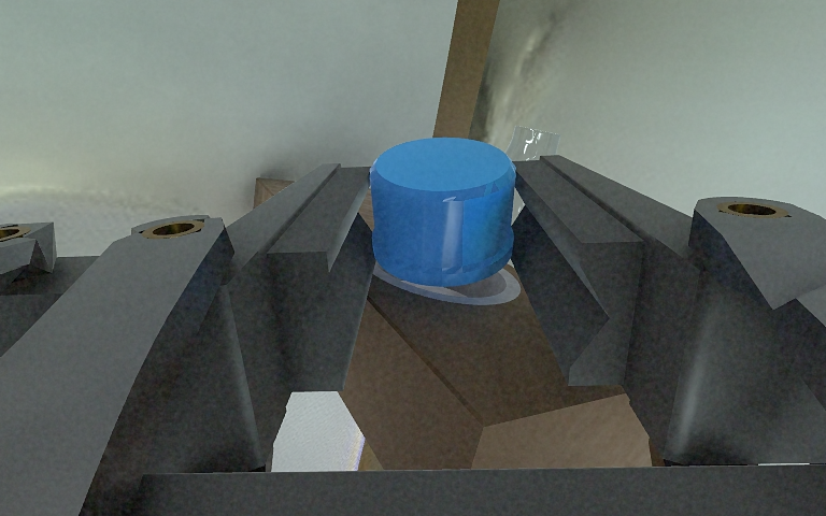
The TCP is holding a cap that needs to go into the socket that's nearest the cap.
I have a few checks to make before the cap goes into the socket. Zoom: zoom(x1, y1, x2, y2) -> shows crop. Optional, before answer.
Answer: zoom(260, 130, 550, 420)
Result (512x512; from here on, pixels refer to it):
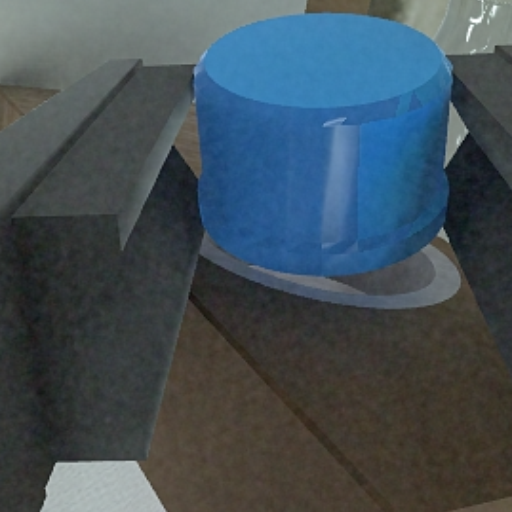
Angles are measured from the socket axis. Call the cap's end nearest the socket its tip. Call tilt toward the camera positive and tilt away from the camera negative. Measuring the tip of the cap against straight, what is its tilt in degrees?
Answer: -18°
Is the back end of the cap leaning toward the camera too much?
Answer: Yes
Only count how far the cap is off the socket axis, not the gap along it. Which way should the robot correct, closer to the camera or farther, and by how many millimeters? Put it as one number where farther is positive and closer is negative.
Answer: +15.0 mm
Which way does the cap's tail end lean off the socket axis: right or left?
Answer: Left
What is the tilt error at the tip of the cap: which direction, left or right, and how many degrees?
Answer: Right, 11°
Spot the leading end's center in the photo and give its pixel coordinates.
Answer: (322, 200)
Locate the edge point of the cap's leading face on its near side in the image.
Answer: (312, 276)
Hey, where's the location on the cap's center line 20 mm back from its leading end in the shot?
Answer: (321, 61)
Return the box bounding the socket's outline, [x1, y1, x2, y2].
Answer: [198, 199, 435, 295]
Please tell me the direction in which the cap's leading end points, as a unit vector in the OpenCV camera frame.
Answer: [0.04, 0.82, 0.57]
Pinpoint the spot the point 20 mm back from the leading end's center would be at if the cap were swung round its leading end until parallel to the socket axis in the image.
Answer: (357, 52)
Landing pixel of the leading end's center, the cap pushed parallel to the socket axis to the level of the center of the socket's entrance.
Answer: (304, 275)
